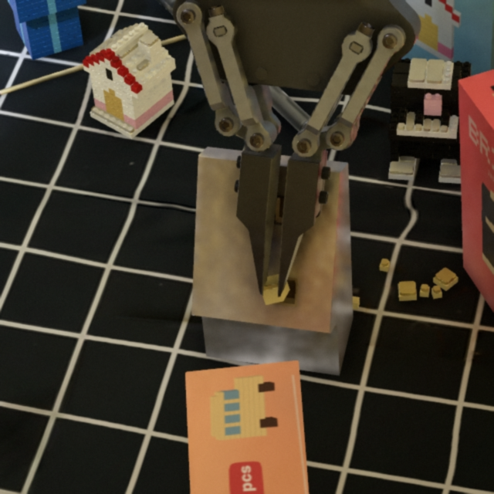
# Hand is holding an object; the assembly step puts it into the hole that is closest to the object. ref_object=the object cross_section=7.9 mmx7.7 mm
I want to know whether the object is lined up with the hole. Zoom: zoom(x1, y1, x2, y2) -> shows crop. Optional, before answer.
zoom(240, 240, 340, 340)
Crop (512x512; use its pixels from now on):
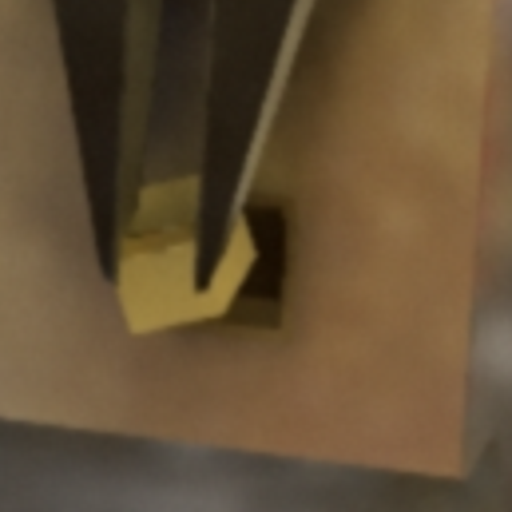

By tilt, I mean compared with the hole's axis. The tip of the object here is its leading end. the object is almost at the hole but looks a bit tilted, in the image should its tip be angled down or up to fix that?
its tip should be angled down.

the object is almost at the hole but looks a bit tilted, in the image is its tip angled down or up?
its tip is angled up.

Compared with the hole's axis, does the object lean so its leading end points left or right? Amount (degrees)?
0°

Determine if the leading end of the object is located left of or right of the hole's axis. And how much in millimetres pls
left, 1.8 mm

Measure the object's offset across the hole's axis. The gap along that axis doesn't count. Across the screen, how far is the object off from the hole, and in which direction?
1.8 mm to the left

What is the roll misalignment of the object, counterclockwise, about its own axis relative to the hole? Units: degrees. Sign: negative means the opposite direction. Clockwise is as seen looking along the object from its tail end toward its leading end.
+21

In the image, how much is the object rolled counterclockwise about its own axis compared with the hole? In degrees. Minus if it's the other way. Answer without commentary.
+21

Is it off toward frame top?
Yes

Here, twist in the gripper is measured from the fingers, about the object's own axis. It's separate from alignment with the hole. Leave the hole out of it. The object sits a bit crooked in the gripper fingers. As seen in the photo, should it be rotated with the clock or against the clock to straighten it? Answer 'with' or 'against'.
with

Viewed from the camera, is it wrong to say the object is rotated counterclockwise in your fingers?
No

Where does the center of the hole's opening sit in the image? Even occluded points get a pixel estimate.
(222, 262)

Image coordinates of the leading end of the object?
(196, 221)

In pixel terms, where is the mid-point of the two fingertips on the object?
(158, 311)

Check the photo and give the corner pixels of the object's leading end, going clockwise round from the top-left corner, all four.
(135, 187), (226, 166), (257, 256), (166, 276)

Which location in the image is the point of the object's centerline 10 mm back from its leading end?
(167, 271)

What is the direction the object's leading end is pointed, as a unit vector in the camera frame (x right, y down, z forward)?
[0.24, -0.37, 0.90]

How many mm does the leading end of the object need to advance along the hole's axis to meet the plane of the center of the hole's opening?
1.5 mm

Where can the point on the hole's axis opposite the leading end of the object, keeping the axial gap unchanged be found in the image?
(218, 268)

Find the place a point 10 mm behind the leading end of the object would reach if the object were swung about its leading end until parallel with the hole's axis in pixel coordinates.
(167, 261)

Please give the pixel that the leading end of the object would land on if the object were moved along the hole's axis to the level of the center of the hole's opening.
(200, 215)

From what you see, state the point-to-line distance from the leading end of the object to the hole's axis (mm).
4.1 mm
